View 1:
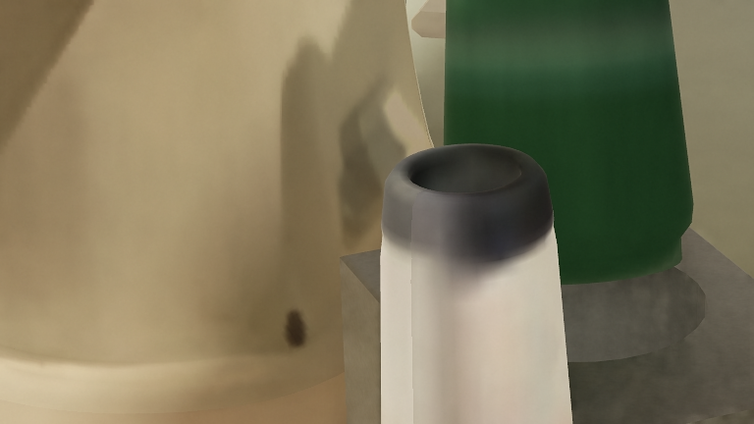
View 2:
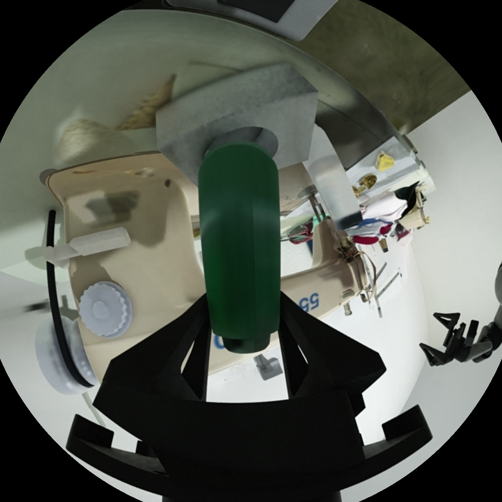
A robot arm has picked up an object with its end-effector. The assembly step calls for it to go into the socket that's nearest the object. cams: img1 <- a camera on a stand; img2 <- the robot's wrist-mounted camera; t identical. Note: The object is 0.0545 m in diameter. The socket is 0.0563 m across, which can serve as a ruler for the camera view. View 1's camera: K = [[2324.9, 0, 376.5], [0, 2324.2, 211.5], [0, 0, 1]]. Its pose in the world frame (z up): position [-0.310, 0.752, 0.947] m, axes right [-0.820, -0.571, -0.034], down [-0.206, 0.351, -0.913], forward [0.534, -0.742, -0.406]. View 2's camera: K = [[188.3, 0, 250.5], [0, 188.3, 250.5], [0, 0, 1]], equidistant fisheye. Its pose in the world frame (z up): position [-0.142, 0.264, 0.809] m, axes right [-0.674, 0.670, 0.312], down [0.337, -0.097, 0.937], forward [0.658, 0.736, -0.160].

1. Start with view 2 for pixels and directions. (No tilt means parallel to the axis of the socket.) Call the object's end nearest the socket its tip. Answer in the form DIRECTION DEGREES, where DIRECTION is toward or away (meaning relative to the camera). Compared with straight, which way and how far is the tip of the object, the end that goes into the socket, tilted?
away 3

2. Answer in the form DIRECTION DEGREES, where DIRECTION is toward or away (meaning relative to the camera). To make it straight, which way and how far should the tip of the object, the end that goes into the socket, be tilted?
toward 3

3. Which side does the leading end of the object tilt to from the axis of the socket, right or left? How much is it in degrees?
14 deg right

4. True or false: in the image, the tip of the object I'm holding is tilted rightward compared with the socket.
True
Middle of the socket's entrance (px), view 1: [576, 301]
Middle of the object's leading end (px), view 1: [569, 263]
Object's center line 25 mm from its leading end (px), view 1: [564, 150]
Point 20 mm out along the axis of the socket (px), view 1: [576, 218]
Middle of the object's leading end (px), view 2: [237, 164]
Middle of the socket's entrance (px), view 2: [242, 155]
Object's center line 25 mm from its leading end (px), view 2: [238, 194]
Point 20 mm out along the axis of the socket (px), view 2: [250, 176]
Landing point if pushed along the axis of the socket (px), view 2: [235, 157]
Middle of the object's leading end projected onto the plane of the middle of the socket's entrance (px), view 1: [569, 291]
